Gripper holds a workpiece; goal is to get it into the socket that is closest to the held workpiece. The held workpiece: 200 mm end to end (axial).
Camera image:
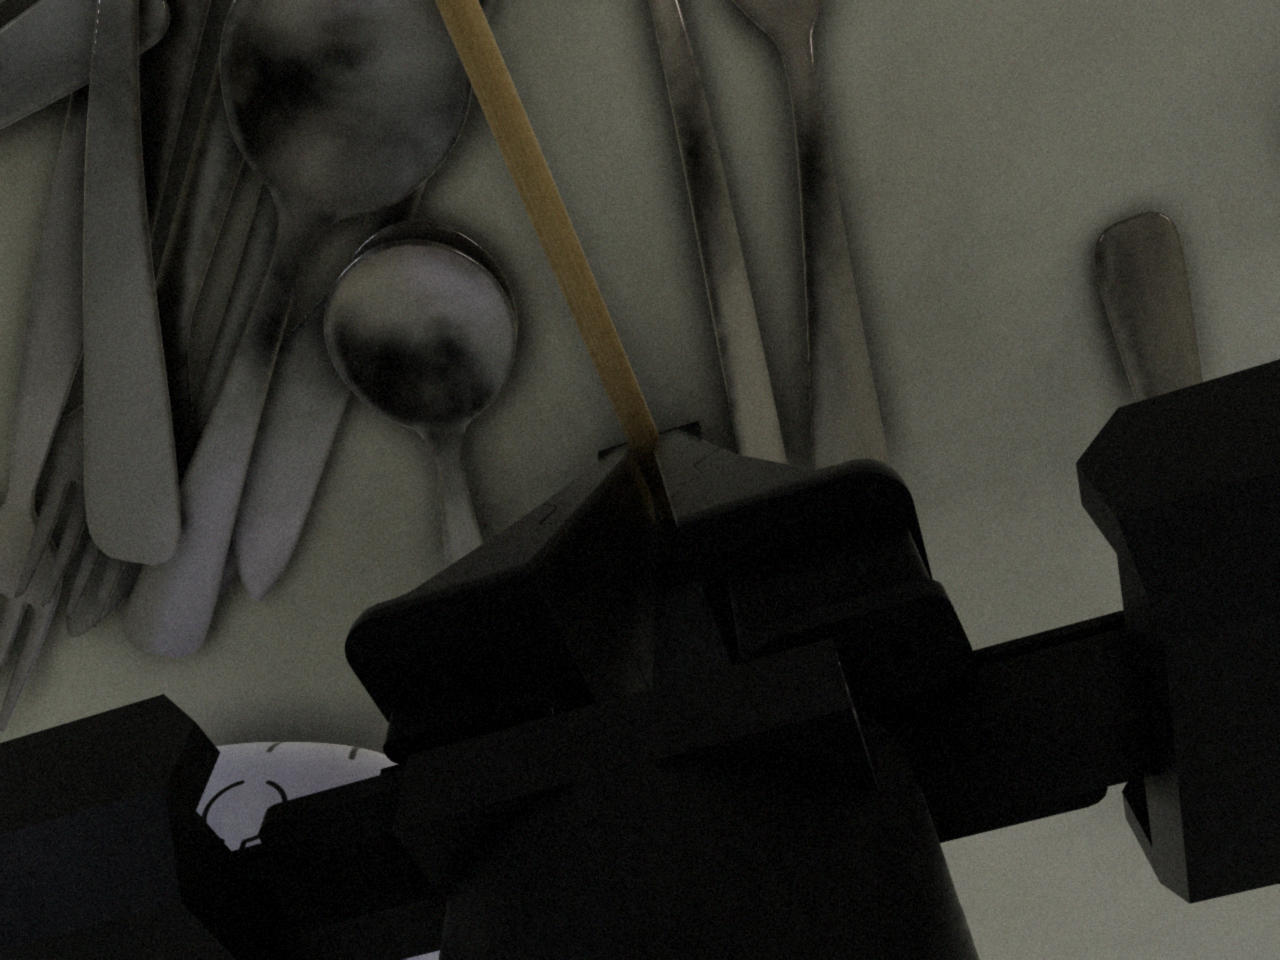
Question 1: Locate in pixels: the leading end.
(674, 510)

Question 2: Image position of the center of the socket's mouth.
(676, 516)

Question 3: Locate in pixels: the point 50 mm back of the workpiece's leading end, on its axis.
(587, 305)

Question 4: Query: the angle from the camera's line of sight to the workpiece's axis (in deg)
51°

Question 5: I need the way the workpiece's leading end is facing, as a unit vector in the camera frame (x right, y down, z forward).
[0.32, 0.73, 0.60]

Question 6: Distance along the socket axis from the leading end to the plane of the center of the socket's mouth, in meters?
0.0006 m

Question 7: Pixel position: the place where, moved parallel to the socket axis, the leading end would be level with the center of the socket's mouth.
(675, 512)

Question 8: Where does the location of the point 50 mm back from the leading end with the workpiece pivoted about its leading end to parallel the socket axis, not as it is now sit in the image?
(591, 291)

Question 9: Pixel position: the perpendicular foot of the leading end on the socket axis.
(676, 514)

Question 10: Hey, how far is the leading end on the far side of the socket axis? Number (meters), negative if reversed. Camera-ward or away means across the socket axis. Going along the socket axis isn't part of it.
0.0017

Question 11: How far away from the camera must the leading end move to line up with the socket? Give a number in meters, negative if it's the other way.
-0.0017

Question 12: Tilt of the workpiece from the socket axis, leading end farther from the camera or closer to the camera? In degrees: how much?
farther, 6°

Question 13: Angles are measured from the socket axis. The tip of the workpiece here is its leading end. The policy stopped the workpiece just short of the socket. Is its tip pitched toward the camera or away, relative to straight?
Its tip is pitched away from the camera.

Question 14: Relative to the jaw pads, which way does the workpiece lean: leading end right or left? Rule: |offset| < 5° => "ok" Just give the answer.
ok

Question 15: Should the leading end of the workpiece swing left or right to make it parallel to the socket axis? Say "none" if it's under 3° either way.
none

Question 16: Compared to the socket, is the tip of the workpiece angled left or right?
Right.
